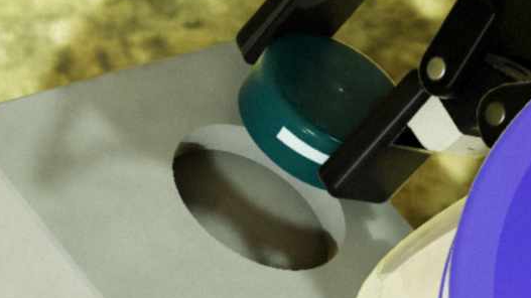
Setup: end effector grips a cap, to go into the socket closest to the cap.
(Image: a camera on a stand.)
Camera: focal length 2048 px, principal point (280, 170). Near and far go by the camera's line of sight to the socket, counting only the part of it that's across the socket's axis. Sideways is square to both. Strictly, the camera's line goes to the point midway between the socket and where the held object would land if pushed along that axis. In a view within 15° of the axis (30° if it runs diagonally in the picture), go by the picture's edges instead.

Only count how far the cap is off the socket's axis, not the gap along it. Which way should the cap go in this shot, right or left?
It should go left.

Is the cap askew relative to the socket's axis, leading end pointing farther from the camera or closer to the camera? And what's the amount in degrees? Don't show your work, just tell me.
closer, 1°

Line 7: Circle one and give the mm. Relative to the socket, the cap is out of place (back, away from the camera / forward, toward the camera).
Back, away from the camera, 28.5 mm

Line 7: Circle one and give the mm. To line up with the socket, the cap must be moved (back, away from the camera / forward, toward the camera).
Forward, toward the camera, 28.5 mm

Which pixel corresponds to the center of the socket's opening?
(260, 195)

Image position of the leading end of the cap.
(311, 130)

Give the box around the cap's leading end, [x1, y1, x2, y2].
[236, 69, 384, 194]

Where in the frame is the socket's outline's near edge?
(225, 246)

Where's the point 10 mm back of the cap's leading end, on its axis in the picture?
(331, 102)

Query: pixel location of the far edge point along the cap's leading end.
(337, 92)

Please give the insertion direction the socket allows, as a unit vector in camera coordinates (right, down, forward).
[-0.45, 0.66, 0.60]

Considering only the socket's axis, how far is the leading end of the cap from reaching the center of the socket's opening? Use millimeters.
3.0 mm

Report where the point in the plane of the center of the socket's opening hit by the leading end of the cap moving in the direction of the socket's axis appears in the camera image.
(305, 138)
